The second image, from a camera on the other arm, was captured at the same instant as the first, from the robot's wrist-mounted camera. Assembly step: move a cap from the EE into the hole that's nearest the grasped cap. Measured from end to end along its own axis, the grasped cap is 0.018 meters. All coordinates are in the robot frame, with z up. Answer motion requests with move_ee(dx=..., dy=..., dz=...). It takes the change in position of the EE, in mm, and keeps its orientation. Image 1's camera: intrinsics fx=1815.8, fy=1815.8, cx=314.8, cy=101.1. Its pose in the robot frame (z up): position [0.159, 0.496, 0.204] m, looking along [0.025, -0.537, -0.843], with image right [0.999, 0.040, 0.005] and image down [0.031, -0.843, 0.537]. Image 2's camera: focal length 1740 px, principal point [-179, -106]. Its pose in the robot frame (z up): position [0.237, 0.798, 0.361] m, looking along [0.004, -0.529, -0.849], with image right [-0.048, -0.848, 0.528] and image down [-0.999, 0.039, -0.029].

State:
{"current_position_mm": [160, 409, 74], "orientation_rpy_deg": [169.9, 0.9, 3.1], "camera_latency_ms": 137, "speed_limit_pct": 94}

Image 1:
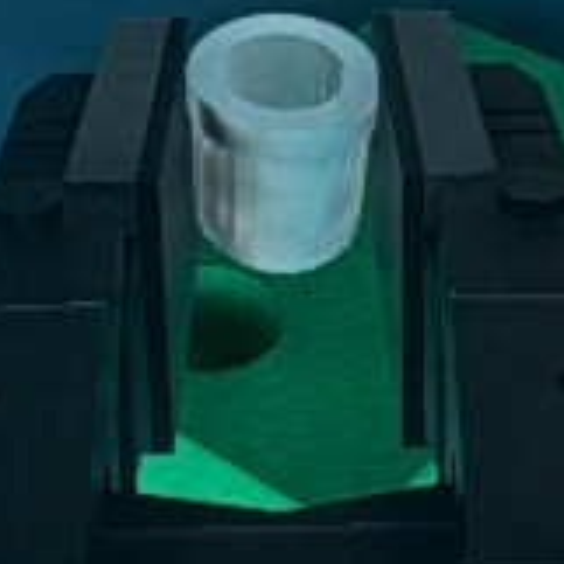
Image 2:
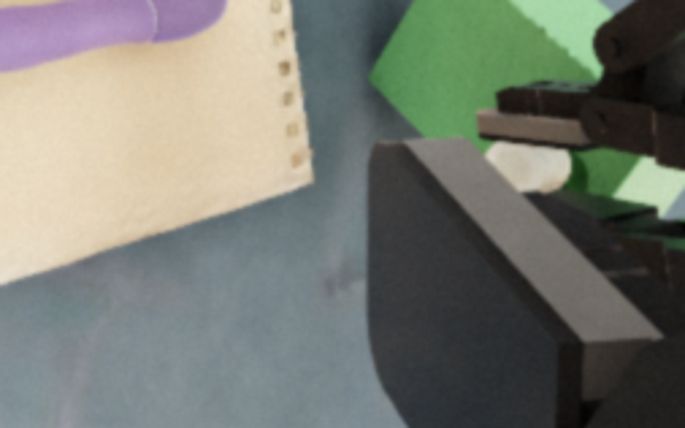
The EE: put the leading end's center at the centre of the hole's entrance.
move_ee(dx=-7, dy=-17, dz=-9)
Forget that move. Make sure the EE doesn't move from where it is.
move_ee(dx=0, dy=0, dz=0)
